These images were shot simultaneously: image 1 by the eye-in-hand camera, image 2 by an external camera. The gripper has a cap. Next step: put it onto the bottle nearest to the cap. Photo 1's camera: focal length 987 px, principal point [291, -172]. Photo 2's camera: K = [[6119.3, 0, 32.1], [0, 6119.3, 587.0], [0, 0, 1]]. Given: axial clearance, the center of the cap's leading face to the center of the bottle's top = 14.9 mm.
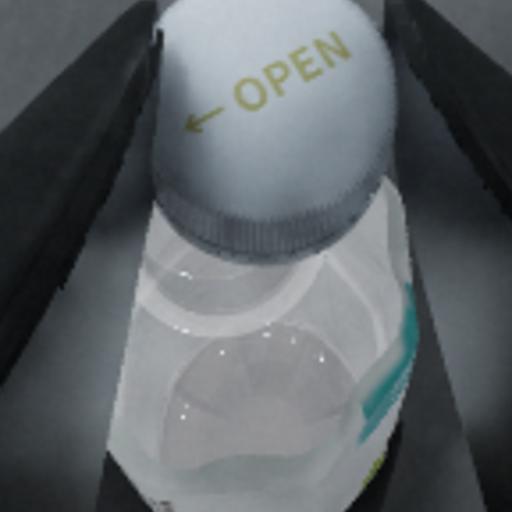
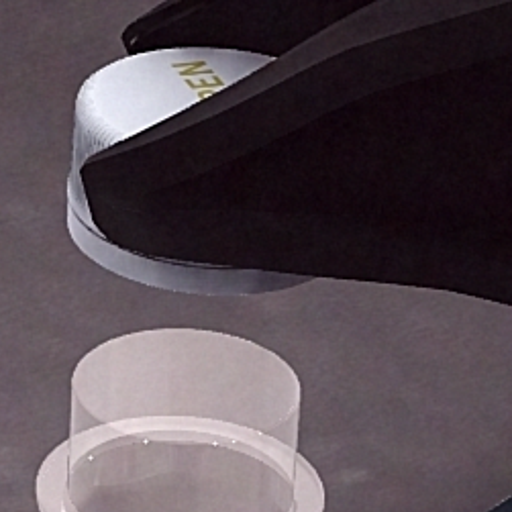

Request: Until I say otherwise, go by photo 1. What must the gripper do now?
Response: Tilt the cap's top 3 degrees left, pivoting on its lower end. Shift the cap 6.8 mm left and 1.5 mm farther from the camera. Then slide it straight on.
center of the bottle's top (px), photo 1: [215, 182]
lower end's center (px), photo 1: [263, 137]
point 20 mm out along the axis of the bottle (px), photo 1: [202, 118]
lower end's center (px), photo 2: [207, 231]
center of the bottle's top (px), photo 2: [186, 383]
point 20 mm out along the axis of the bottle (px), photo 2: [196, 220]
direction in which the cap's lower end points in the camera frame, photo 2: [-0.06, 0.87, 0.50]
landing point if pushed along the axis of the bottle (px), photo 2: [199, 351]
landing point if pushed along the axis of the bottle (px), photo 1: [268, 183]
